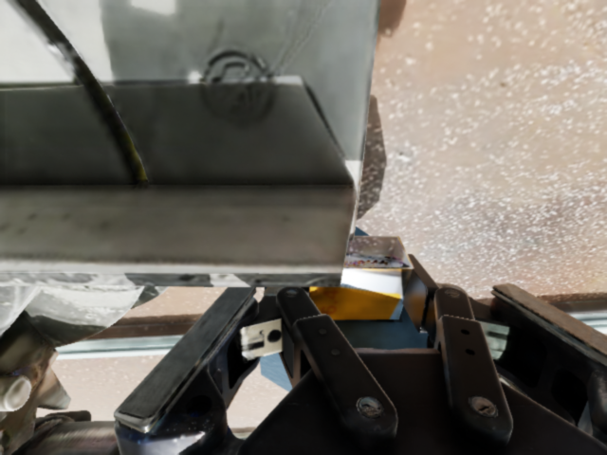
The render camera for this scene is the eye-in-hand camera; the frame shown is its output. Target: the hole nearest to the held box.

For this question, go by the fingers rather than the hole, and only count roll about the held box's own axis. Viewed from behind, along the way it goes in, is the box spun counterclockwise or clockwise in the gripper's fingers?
counterclockwise

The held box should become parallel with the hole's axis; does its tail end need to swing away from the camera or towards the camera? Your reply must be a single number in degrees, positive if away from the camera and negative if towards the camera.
-3

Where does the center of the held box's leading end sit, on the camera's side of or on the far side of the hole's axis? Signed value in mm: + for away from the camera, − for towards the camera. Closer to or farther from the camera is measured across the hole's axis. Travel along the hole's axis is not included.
-2.6

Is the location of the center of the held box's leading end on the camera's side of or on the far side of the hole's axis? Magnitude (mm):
2.6 mm to the camera's side

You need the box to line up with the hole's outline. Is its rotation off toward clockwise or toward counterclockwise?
It's off toward counterclockwise.

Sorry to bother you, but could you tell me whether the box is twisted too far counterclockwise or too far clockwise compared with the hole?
Counterclockwise

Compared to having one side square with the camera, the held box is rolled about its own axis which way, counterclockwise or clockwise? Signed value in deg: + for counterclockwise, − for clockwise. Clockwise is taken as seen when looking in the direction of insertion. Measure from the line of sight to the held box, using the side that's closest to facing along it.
15
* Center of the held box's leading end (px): (348, 300)
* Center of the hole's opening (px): (347, 298)
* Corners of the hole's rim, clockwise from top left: (298, 277), (390, 279), (402, 322), (297, 320)
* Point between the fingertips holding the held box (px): (351, 267)
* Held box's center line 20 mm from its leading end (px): (352, 273)
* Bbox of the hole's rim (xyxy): [297, 277, 402, 322]
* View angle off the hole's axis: 42°
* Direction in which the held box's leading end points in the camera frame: [-0.04, 0.82, 0.57]
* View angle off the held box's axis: 44°
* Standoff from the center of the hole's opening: 1.0 mm
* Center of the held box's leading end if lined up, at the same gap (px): (347, 297)
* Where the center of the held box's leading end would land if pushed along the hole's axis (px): (347, 302)
